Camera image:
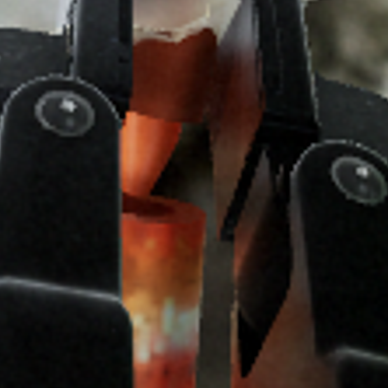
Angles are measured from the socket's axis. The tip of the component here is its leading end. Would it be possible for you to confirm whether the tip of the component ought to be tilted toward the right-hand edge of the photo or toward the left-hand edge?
It ought to be tilted toward the right-hand edge.
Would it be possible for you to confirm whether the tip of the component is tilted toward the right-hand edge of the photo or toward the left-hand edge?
It is tilted toward the left-hand edge.
